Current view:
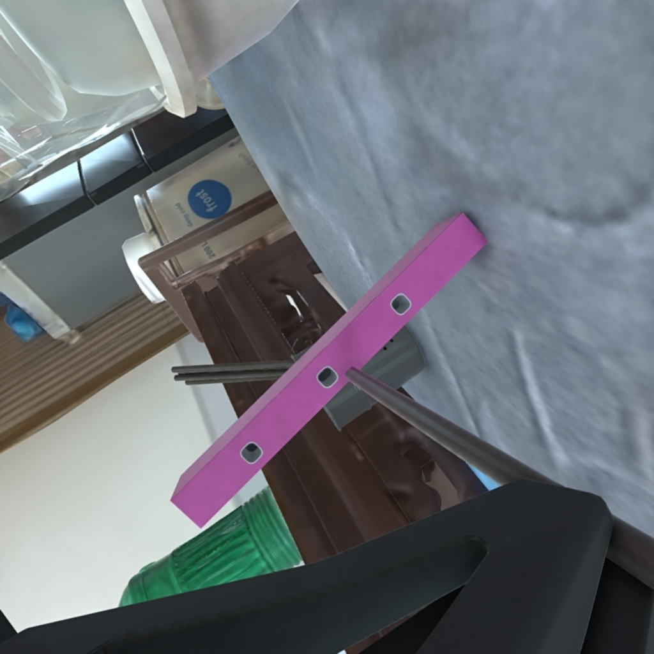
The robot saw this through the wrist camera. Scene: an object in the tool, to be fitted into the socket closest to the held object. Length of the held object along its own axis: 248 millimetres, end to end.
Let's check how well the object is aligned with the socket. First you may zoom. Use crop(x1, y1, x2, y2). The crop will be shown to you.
crop(280, 330, 390, 440)
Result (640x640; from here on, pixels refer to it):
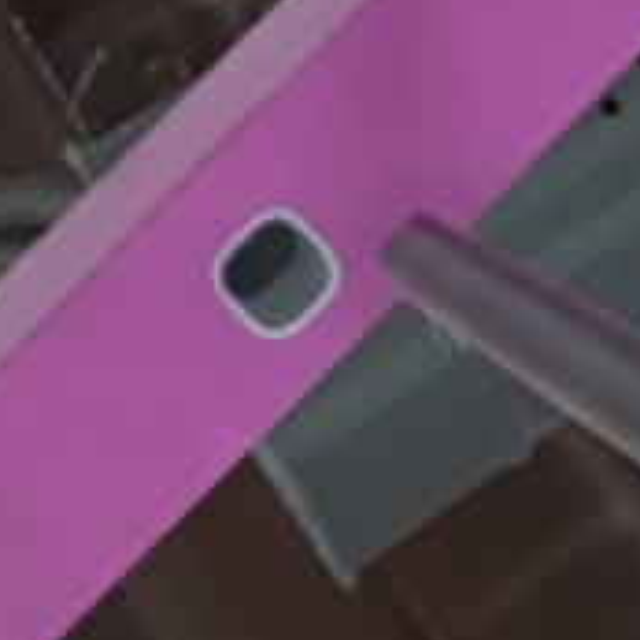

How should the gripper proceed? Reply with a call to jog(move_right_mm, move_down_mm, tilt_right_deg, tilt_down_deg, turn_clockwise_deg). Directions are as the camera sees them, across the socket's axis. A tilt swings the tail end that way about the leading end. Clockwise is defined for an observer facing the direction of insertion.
jog(-8.9, 2.4, -1, 0, 0)
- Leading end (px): (418, 256)
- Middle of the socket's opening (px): (276, 274)
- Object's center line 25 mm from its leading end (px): (503, 310)
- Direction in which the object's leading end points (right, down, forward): [-0.17, -0.04, 0.98]
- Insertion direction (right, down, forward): [-0.15, -0.04, 0.99]

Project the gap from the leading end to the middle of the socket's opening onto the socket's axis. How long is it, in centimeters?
Can't tell exactly from nearly end-on: about 0.00 to 1.40 cm. A side view would help.
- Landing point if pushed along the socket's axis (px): (393, 240)
